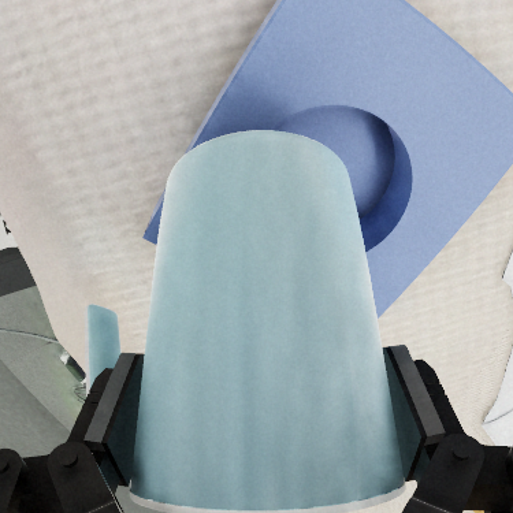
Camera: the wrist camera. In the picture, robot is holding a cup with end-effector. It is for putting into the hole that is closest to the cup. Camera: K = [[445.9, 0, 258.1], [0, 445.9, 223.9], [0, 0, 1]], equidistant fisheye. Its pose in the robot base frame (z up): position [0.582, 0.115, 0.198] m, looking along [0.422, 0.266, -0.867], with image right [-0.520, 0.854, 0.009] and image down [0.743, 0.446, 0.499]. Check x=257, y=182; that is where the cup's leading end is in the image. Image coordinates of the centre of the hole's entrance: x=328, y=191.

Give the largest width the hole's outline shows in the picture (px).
175
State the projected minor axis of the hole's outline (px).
155
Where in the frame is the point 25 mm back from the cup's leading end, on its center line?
x=259, y=245
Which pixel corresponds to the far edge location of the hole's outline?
x=339, y=263
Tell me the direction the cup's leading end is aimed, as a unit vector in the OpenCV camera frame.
[-0.03, -0.89, 0.46]
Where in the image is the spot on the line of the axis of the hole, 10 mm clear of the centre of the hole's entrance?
x=332, y=202
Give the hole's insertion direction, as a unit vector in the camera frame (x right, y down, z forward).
[-0.01, -0.50, 0.87]
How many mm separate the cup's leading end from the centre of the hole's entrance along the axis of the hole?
20 mm
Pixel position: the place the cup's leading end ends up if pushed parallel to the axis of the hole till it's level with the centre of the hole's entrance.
x=257, y=162
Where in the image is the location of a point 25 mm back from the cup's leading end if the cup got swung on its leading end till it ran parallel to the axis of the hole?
x=258, y=215
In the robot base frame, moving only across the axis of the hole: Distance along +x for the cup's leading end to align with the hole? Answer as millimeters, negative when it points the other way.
-4
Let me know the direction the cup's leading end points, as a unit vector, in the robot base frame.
[-0.45, -0.30, -0.84]
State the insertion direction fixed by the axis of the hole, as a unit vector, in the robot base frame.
[0.00, 0.00, -1.00]
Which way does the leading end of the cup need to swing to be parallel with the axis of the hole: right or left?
left
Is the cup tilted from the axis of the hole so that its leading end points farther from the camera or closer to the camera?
closer
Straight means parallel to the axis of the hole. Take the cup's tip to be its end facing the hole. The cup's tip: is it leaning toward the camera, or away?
toward
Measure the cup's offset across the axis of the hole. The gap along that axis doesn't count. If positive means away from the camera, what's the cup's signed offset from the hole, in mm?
-19 mm
